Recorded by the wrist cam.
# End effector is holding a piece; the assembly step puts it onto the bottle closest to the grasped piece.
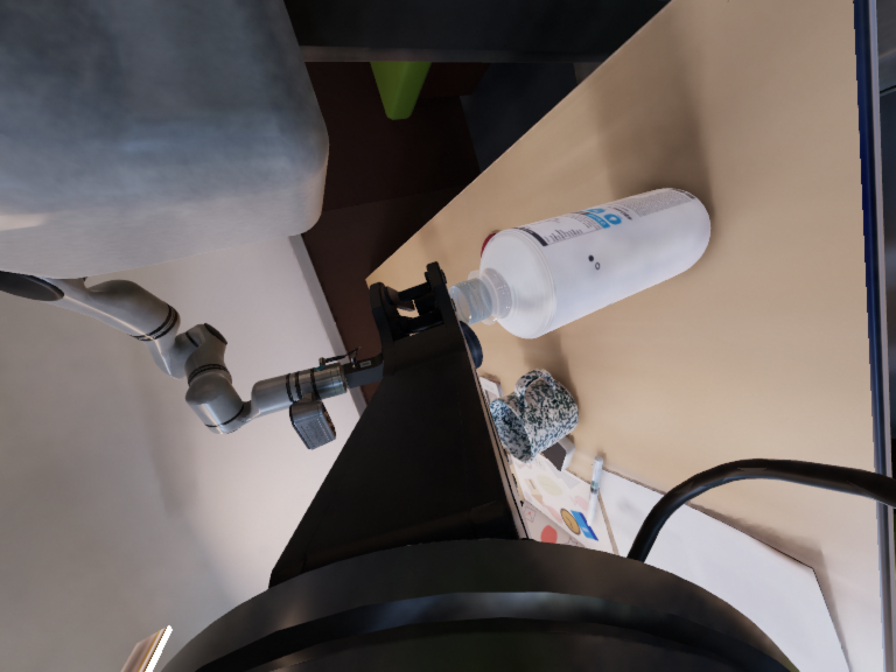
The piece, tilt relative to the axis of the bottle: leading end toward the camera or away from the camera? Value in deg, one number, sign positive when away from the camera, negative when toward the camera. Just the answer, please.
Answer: 8
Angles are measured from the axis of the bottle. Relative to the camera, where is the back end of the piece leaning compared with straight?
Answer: Toward the camera
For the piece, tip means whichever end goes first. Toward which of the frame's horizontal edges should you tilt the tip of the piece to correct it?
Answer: Toward the bottom edge
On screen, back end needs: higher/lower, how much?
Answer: Higher, 5°
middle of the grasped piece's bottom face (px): x=464, y=344
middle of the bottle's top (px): x=458, y=306
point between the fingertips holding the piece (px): x=448, y=348
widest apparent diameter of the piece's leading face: 55 px
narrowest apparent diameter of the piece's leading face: 29 px
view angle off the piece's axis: 58°
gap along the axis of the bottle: 4.4 mm
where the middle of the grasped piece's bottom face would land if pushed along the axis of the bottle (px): x=470, y=341
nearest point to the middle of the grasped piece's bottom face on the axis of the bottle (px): x=451, y=308
